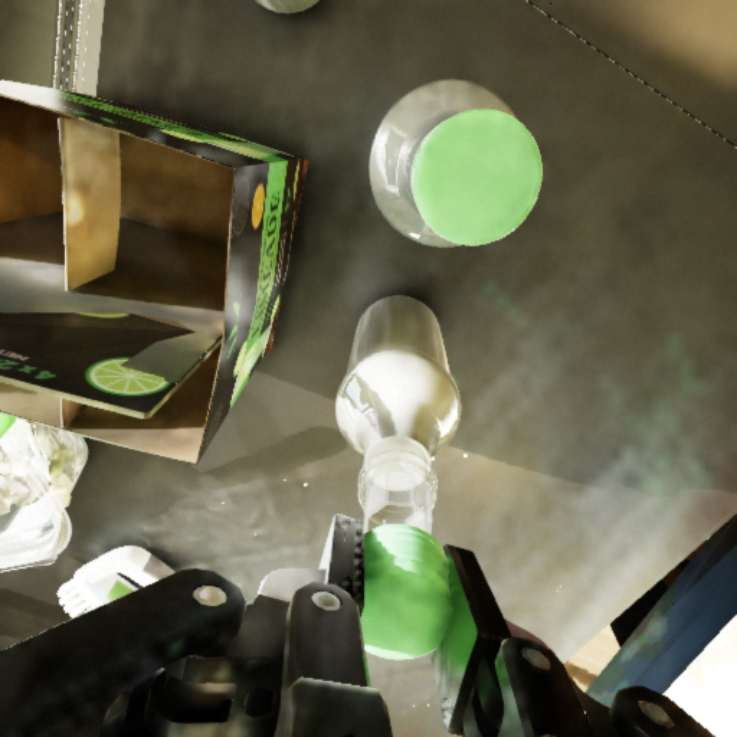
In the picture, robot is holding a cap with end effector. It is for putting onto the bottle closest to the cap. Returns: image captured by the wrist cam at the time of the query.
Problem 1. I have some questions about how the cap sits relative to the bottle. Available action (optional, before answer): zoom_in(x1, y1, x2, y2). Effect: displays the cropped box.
zoom_in(310, 440, 530, 660)
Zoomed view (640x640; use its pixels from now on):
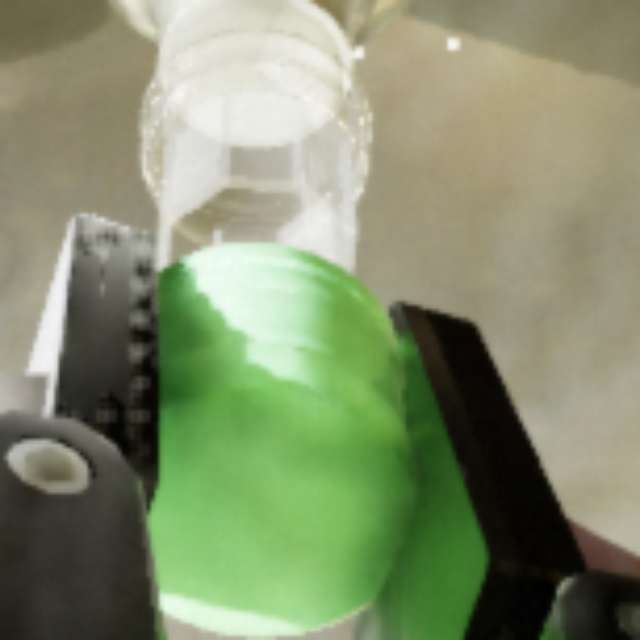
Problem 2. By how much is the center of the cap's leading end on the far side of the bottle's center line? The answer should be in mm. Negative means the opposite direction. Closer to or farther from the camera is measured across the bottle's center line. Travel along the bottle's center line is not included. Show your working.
Leading end at [256, 359], bottle at [254, 257]
Gap along the axis ≈ 12.6 mm
Pushed straight on, it lands at [256, 258]
Its miss has a component of 0.8 px to the far side
Scale that way ≈ 8.13 px/mm
Offset = 0.8 / 8.13 = 0.1 mm
So: 0.1
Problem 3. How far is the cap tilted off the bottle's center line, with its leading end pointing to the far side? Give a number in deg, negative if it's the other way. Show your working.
If it were straight, the cap would be seen about 46° from end-on
It's seen about 41° from end-on
Its rear end leans 46 - 41 = 5° to the near side, so its leading end points to the far side
So: 5
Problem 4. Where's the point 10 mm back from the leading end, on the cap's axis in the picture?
[256, 446]
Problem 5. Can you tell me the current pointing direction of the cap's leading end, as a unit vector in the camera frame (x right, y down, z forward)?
[0.05, -0.33, 0.94]
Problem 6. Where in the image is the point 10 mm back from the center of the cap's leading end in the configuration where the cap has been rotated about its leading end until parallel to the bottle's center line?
[255, 454]
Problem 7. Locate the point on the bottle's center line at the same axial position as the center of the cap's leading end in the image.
[254, 359]
